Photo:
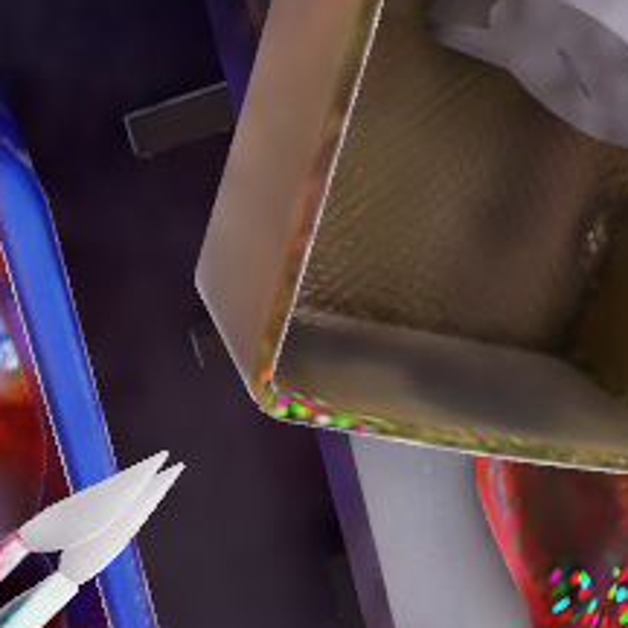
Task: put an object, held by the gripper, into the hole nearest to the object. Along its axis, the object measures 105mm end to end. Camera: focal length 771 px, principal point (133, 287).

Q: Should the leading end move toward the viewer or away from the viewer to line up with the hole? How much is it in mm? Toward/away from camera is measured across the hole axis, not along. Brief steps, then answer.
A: Leading end at (175, 457), hole at (574, 73)
Gap along the axis ≈ 106.5 mm
Pushed straight in, it lands at (564, 80)
Its miss has a component of 11.4 px away from the viewer
Scale that way ≈ 2.45 px/mm
Offset = 11.4 / 2.45 = 4.7 mm
=> Toward, 4.7 mm

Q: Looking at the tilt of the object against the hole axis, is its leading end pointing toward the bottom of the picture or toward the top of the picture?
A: Down
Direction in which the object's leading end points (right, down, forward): [0.74, -0.66, -0.13]
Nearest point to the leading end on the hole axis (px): (173, 463)
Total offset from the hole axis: 4.7 mm
